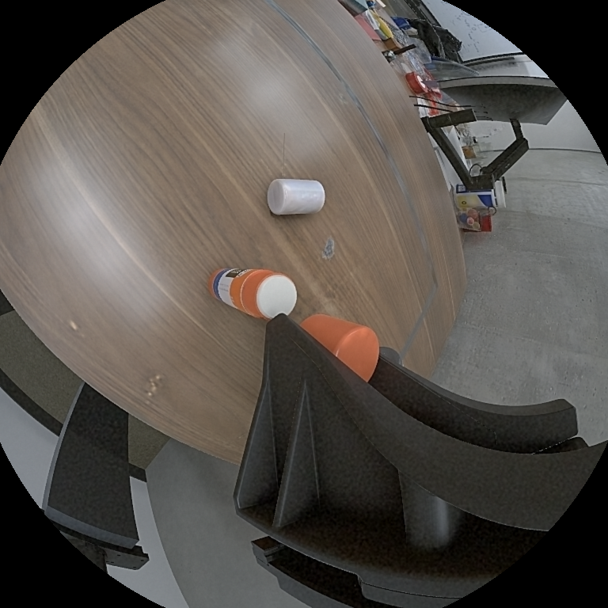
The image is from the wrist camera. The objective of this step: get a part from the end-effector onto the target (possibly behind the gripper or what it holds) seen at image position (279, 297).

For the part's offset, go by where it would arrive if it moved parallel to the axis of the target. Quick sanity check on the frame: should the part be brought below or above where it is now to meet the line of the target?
Above
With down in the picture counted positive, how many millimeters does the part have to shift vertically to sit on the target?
-15 mm
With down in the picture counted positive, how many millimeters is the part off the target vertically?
15 mm
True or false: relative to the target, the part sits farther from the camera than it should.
True
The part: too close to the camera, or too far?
Too far
